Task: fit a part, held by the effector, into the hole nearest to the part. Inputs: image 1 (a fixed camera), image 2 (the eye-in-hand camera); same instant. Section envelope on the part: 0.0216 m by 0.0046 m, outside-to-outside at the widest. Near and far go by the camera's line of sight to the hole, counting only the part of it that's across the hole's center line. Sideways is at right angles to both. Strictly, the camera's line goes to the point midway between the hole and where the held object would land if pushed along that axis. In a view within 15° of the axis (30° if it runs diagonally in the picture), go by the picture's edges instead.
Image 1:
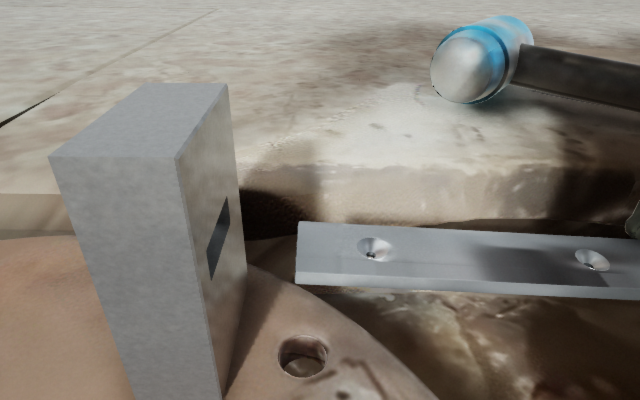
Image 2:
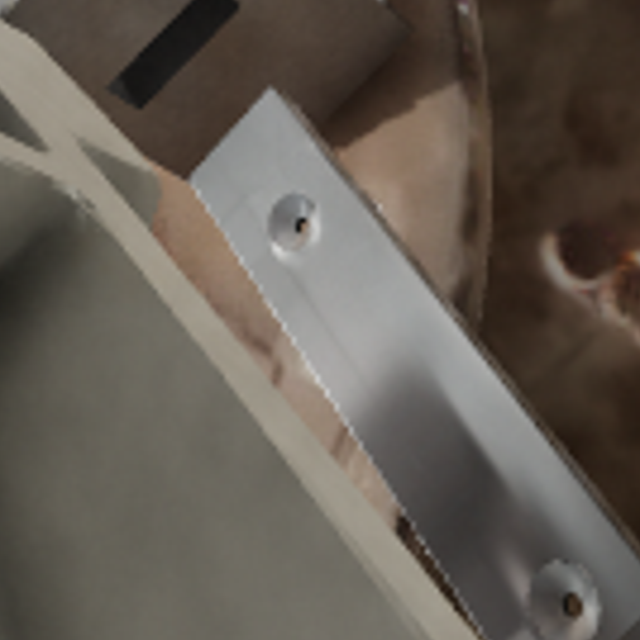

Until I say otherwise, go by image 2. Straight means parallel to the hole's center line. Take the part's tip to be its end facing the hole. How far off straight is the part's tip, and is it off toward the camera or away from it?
3°, toward the camera
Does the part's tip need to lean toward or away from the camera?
It needs to lean away from the camera.
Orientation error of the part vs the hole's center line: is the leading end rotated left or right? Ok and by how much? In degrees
1° left
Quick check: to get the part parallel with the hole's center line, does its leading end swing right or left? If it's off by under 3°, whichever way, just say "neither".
neither
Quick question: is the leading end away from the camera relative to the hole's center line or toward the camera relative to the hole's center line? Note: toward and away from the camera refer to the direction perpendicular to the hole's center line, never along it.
away
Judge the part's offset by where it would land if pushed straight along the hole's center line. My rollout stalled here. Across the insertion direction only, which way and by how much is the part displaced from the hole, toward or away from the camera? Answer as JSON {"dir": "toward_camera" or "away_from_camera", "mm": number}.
{"dir": "away_from_camera", "mm": 4.5}
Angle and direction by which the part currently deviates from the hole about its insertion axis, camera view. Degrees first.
4° counterclockwise
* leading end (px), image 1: (296, 250)
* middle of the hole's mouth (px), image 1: (219, 235)
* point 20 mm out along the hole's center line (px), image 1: (292, 235)
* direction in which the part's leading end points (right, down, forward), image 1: [-1.00, -0.06, -0.04]
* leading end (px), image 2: (236, 135)
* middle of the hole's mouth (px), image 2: (174, 46)
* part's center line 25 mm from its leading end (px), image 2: (313, 243)
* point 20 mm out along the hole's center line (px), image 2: (222, 117)
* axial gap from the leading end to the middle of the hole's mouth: 21.0 mm
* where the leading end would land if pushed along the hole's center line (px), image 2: (186, 60)
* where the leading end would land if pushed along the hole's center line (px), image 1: (220, 249)
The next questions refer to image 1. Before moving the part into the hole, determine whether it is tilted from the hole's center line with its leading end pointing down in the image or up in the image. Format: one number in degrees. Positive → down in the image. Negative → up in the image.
-3
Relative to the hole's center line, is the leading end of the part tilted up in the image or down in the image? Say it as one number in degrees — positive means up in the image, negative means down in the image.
3
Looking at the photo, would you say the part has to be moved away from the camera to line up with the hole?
No
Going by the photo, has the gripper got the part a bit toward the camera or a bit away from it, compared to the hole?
A bit away from the camera, 2.0 mm.
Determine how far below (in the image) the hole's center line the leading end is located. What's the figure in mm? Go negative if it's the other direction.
4.1
